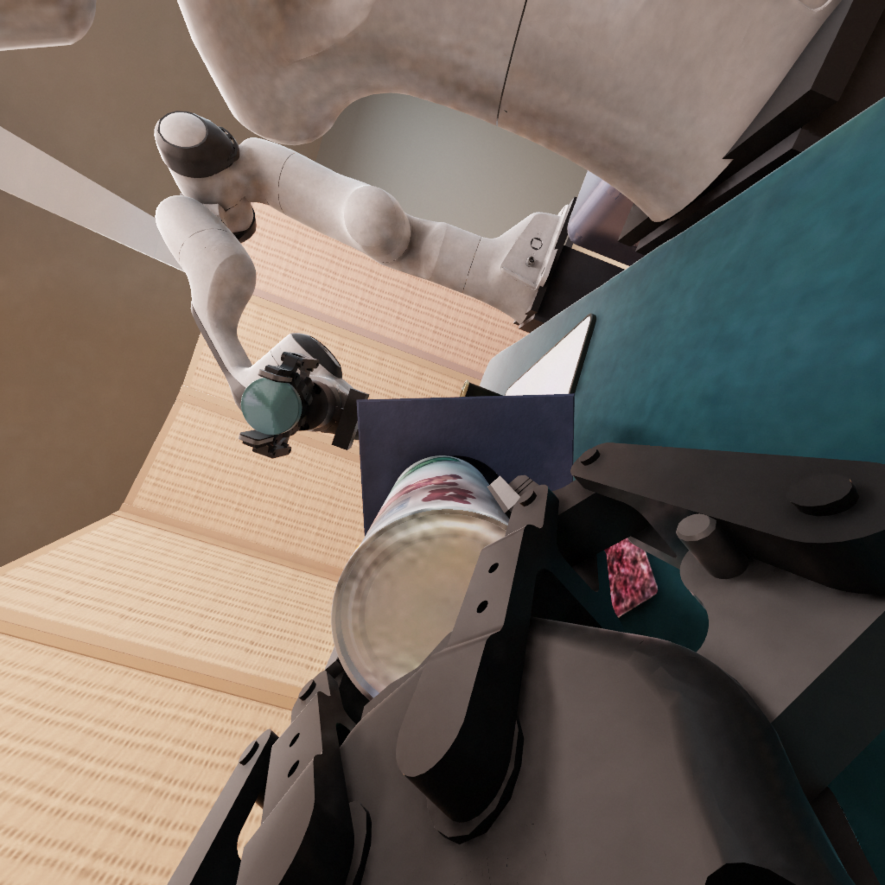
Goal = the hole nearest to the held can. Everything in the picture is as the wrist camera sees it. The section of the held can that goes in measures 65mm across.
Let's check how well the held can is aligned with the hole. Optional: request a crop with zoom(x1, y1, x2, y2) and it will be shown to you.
zoom(260, 360, 600, 700)
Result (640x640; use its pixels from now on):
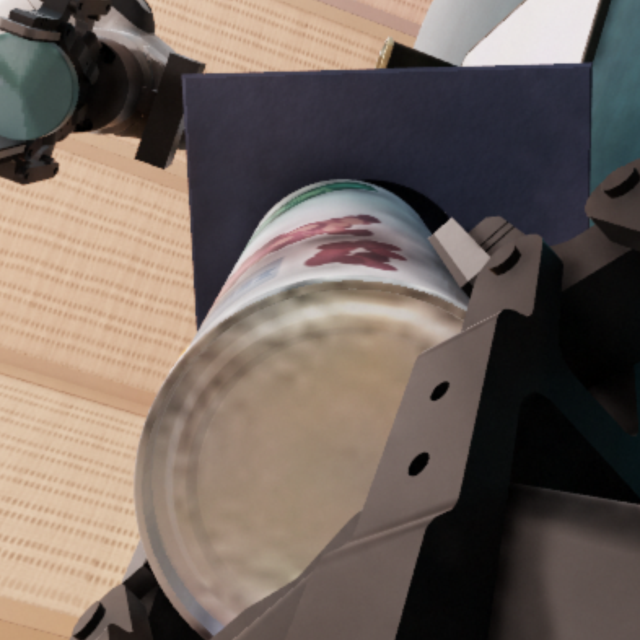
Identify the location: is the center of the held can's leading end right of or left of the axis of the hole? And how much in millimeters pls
left, 8 mm
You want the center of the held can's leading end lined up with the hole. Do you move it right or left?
right
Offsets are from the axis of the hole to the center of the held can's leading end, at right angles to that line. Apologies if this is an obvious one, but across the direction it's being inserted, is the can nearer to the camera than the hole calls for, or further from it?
nearer
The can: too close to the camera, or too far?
Too close
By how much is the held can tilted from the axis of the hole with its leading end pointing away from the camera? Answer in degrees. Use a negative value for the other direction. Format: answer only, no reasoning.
2.0
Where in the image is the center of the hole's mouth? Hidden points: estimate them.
(367, 282)
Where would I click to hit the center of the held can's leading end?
(342, 277)
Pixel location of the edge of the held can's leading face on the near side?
(331, 180)
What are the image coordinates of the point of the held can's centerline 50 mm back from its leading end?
(344, 332)
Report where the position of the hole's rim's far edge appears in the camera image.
(377, 381)
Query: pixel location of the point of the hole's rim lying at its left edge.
(264, 293)
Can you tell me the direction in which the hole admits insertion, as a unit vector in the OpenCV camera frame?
[-0.02, -0.12, 0.99]
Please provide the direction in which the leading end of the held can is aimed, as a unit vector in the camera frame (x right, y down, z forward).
[-0.01, -0.09, 1.00]
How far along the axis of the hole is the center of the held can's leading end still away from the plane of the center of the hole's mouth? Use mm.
2 mm
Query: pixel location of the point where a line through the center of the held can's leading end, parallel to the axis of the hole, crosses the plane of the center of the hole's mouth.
(341, 274)
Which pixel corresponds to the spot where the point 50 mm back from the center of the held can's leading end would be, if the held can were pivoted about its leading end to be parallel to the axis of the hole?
(344, 338)
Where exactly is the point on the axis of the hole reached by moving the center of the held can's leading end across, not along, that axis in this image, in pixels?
(368, 284)
